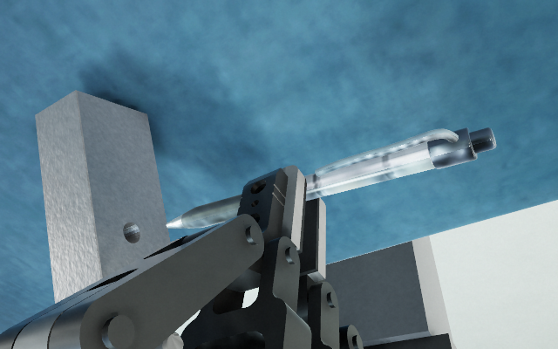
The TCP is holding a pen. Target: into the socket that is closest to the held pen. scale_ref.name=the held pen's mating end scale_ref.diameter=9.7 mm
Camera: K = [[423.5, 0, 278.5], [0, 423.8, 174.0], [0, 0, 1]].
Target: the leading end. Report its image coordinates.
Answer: (168, 225)
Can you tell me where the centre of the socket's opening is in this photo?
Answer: (131, 232)
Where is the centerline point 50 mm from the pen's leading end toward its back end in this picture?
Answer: (251, 203)
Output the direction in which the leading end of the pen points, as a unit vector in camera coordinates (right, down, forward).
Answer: [-0.82, 0.25, 0.52]
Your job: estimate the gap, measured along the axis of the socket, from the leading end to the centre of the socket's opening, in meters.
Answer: 0.021 m
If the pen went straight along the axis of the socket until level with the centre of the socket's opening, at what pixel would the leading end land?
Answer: (137, 237)
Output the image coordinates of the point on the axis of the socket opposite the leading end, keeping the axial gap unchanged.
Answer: (163, 220)
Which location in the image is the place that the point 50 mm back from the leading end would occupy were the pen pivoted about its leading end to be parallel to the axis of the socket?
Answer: (256, 192)
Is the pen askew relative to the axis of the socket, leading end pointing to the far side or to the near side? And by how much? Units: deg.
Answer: Far side, 8°
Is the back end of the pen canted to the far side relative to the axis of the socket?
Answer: No
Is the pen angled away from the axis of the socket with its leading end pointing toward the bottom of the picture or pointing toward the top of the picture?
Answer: Up
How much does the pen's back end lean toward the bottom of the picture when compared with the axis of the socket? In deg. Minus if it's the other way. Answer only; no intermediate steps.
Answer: 4
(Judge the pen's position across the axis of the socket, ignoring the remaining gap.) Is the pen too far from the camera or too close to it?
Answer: Too far from the camera, by 2 mm.
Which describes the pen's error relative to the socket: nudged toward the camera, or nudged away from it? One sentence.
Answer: It's nudged away from the camera.
